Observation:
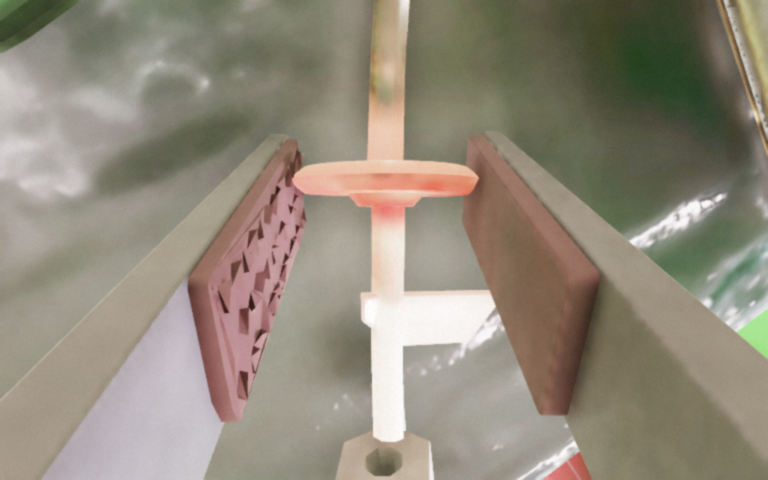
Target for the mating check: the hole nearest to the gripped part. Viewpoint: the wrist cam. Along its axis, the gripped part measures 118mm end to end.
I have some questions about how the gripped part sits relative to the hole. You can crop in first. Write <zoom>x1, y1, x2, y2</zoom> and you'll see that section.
<zoom>260, 210, 530, 480</zoom>
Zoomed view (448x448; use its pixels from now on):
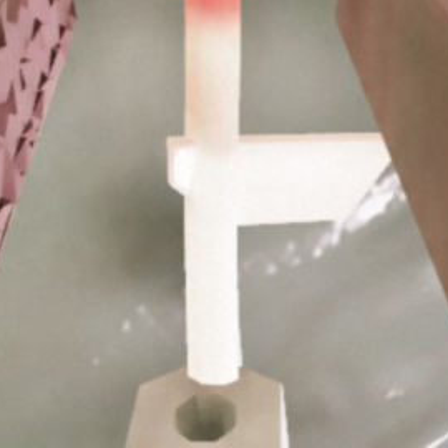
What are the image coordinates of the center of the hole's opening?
(205, 417)
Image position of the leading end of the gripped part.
(212, 373)
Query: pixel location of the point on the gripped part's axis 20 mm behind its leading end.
(214, 220)
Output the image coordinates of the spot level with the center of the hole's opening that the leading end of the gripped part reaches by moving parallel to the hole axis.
(218, 415)
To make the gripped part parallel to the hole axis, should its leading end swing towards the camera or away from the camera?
Away
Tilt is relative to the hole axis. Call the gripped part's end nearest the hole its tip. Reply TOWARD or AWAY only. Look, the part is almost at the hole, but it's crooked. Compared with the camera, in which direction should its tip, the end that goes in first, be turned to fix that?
AWAY
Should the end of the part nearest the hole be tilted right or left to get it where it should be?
right
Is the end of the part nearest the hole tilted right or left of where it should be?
left
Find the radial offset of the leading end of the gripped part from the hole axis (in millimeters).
1.7
